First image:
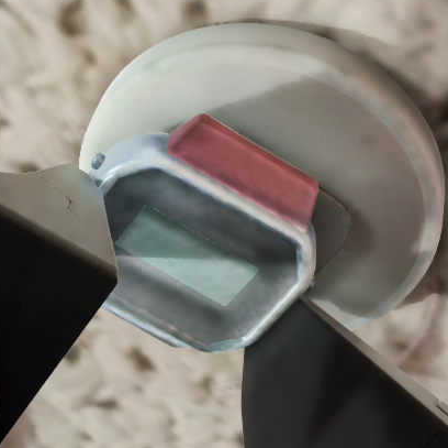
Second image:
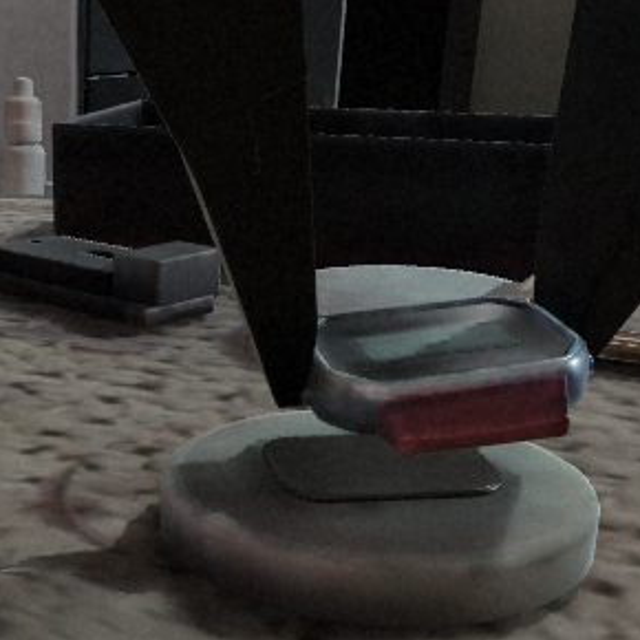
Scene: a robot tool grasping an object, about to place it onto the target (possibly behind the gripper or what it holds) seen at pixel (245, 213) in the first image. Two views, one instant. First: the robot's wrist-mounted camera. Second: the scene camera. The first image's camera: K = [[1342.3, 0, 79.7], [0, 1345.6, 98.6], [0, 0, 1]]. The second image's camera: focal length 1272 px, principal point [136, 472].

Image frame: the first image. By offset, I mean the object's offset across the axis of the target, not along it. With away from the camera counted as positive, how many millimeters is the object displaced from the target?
-0.9 mm
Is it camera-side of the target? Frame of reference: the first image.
Yes.
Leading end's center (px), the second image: [434, 389]
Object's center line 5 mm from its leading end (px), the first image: [184, 251]
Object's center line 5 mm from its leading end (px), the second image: [435, 354]
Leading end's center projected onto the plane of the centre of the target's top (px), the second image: [428, 454]
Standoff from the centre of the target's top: 9.1 mm
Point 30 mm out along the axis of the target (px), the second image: [395, 234]
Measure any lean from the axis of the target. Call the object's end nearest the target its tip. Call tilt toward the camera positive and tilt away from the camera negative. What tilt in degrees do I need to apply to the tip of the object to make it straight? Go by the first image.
+2°
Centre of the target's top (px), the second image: [378, 460]
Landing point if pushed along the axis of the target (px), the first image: [199, 194]
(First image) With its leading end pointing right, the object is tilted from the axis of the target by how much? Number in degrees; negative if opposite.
-7
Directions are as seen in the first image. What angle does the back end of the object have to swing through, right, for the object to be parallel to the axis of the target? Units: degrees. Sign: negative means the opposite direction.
-7
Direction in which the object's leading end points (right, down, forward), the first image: [0.15, -0.53, 0.83]
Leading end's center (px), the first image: [187, 230]
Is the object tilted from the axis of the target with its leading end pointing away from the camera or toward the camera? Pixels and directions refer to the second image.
Away
